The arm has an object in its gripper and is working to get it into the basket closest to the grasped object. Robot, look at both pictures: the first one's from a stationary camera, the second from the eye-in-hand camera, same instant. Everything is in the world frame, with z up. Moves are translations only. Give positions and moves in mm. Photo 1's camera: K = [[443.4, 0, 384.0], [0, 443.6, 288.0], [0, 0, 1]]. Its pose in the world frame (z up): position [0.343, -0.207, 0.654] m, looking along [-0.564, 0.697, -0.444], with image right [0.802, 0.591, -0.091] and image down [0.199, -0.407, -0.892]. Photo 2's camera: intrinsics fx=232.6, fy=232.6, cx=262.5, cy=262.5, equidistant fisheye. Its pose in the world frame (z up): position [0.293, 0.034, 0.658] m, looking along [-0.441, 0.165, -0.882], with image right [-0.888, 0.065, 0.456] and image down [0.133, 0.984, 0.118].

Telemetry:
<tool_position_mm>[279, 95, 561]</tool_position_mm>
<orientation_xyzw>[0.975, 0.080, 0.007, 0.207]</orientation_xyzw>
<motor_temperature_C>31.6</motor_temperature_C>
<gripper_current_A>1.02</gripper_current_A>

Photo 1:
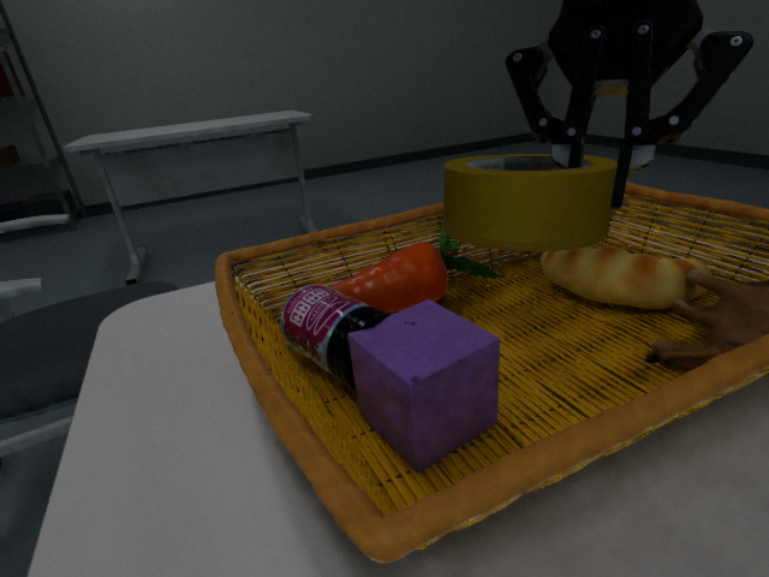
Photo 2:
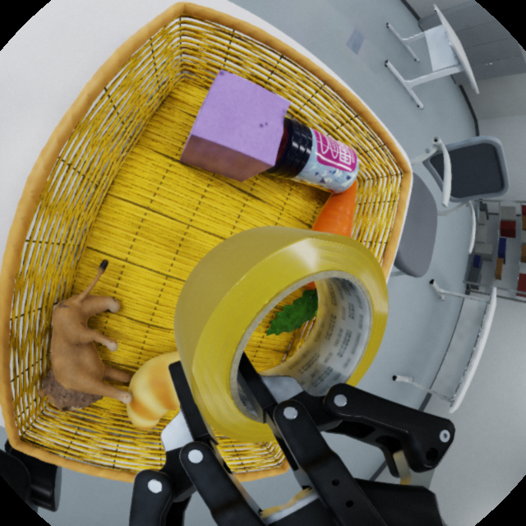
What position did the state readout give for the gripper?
[279, 95, 561]
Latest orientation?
[0.975, 0.080, 0.007, 0.207]
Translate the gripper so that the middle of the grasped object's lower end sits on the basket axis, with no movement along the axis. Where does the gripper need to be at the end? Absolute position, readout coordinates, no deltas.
[290, 79, 561]
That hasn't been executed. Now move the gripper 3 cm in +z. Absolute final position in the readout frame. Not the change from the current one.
[279, 95, 591]
